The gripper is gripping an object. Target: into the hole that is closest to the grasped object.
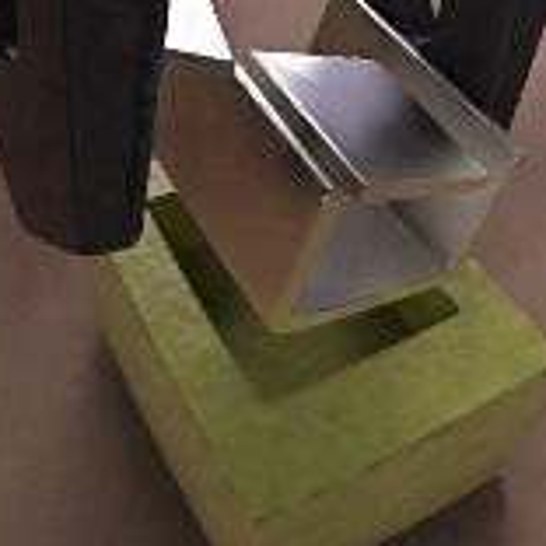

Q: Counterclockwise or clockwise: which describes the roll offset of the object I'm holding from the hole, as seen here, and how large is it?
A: Counterclockwise, 3°.
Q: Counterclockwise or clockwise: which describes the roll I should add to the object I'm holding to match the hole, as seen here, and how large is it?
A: Clockwise, 3°.
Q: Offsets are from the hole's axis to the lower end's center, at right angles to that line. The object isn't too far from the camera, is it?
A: No, it isn't.
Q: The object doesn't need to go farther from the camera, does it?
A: Yes, it does.
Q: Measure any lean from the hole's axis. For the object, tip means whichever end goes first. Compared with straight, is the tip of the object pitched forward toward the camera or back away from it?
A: The tip is pitched forward toward the camera.
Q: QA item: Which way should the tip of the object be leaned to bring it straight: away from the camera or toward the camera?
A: The tip should be leaned 7° away from the camera.
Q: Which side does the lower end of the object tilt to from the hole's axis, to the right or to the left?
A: left
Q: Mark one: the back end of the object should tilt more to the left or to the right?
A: left
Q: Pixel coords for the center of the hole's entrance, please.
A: [295, 257]
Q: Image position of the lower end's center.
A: [282, 202]
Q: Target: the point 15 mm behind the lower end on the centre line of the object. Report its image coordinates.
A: [330, 89]
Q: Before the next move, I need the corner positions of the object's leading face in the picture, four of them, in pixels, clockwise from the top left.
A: [122, 118], [294, 104], [450, 283], [265, 342]
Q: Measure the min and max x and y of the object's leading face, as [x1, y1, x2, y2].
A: [122, 104, 450, 342]
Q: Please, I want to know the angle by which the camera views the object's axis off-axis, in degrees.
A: 52°
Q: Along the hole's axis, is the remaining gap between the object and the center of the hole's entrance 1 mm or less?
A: no
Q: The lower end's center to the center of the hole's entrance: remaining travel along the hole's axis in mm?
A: 13.7 mm
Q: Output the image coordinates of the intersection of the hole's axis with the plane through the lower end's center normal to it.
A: [303, 178]
